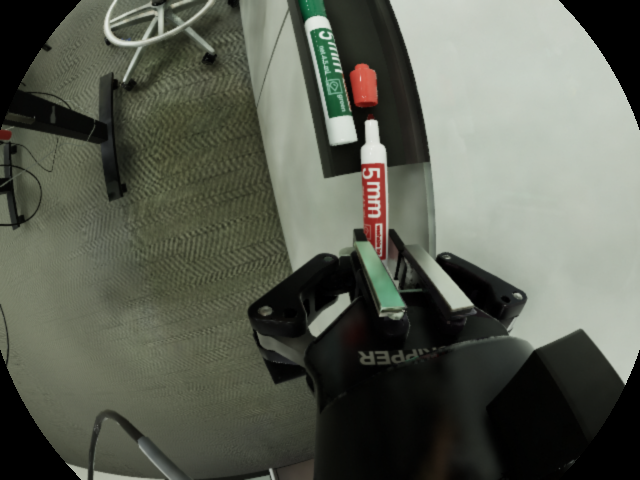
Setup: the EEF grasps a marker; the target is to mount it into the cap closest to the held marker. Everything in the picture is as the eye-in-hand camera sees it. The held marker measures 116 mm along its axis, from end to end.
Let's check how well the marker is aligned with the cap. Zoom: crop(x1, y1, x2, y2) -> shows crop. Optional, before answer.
crop(310, 70, 410, 170)
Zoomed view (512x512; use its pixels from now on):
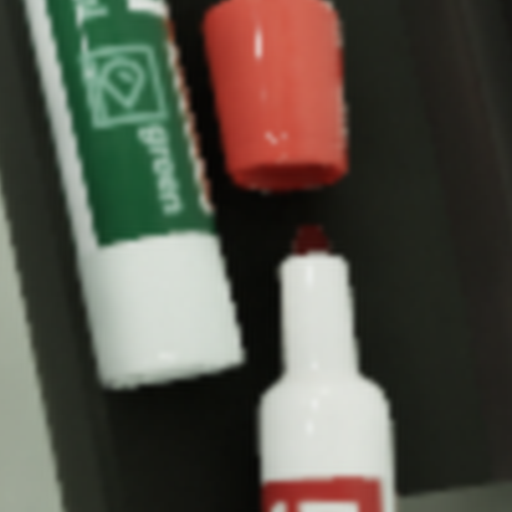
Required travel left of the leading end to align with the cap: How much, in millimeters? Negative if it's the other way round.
+2.2
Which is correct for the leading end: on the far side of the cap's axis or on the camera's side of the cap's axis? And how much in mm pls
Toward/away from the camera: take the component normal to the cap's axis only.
Hard to tell from this view: probably between 6.0 mm to the camera's side and 5.0 mm to the far side. A closer look or another angle would help.
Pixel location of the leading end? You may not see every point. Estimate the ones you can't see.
(309, 226)
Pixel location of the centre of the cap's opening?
(288, 176)
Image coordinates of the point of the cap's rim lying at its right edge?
(339, 173)
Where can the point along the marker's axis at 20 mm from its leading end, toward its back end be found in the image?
(321, 369)
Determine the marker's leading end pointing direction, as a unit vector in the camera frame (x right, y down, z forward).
[-0.06, -0.97, -0.25]
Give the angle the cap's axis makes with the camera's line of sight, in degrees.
74
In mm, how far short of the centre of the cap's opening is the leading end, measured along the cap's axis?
6.8 mm
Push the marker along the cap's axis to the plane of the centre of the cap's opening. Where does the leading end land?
(304, 179)
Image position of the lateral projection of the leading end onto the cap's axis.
(293, 224)
